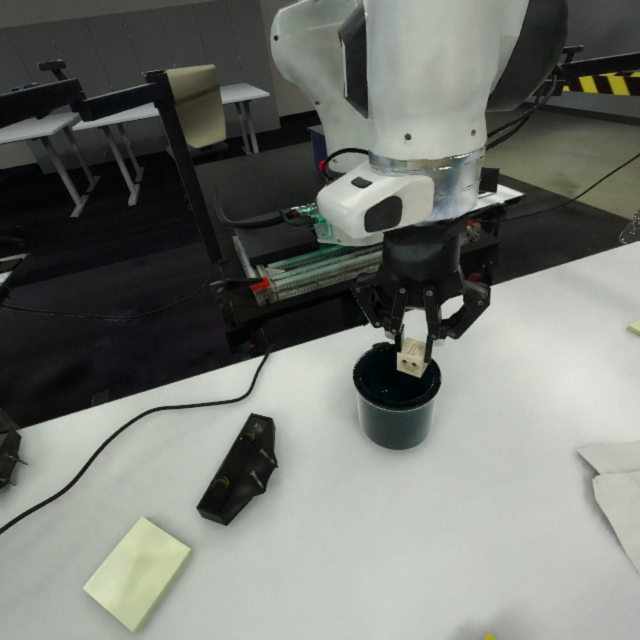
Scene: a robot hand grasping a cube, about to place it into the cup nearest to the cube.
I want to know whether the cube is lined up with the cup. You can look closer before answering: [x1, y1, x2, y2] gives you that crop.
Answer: [330, 280, 540, 490]
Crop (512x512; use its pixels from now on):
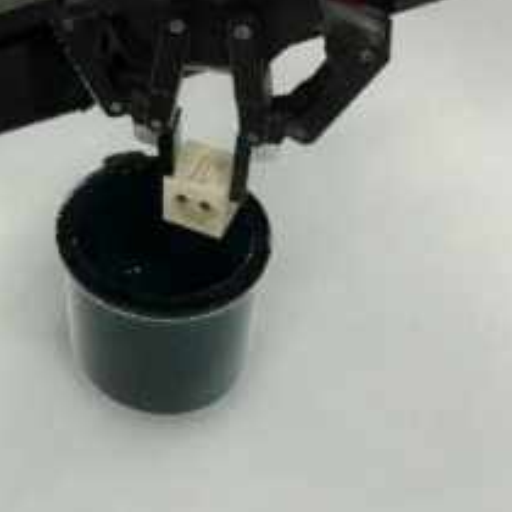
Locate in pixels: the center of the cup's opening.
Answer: (161, 226)
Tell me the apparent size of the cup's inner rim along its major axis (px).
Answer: 178 px
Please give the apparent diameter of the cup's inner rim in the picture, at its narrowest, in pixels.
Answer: 129 px
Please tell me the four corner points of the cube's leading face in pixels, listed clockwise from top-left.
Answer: (185, 181), (242, 199), (220, 239), (162, 219)
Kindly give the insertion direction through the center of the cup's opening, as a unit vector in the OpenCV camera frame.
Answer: [0.12, 0.78, 0.62]
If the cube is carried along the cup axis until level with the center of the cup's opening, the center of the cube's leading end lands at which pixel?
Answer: (202, 210)
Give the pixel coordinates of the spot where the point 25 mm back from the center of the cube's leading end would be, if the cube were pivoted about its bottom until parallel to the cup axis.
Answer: (204, 172)
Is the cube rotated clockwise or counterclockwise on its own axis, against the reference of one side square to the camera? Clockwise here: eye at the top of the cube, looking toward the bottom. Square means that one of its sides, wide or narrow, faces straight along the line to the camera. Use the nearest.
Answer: clockwise
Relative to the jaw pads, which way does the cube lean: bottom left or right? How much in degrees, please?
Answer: right, 1°
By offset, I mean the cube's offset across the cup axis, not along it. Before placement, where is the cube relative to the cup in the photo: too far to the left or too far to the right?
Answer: It's too far to the right.
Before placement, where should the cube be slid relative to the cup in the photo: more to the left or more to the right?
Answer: It should be slid more to the left.
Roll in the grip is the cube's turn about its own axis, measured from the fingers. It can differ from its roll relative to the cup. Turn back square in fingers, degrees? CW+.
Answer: -13°
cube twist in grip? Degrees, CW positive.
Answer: +13°
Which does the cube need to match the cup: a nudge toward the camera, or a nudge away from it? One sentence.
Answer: It needs a nudge toward the camera.
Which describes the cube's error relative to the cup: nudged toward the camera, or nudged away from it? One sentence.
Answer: It's nudged away from the camera.
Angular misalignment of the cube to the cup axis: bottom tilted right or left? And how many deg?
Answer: 0°
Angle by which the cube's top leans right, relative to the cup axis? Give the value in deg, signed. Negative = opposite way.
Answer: 0
